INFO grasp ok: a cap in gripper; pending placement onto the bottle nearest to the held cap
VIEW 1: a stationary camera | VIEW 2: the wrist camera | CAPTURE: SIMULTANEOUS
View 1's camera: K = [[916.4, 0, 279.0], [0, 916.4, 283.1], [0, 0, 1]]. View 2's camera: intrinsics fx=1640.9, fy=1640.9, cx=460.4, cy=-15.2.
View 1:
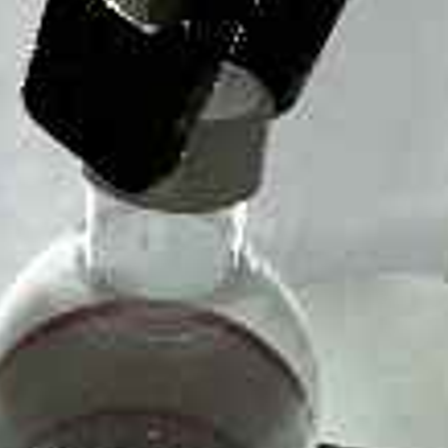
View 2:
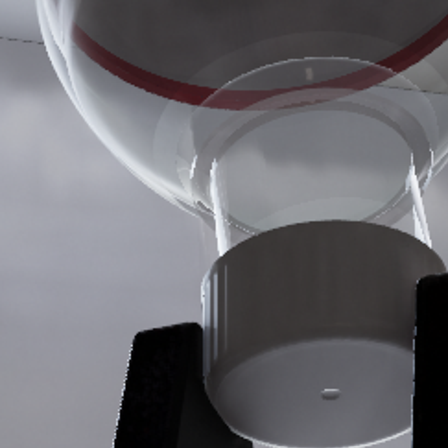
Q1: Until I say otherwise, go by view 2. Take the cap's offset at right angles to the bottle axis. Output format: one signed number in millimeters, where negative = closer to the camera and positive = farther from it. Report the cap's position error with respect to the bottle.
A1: 0.6

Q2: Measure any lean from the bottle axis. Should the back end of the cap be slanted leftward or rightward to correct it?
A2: It should be slanted rightward.

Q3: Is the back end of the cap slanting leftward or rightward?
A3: It slants leftward.

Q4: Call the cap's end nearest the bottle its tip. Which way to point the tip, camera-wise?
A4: Away from the camera.
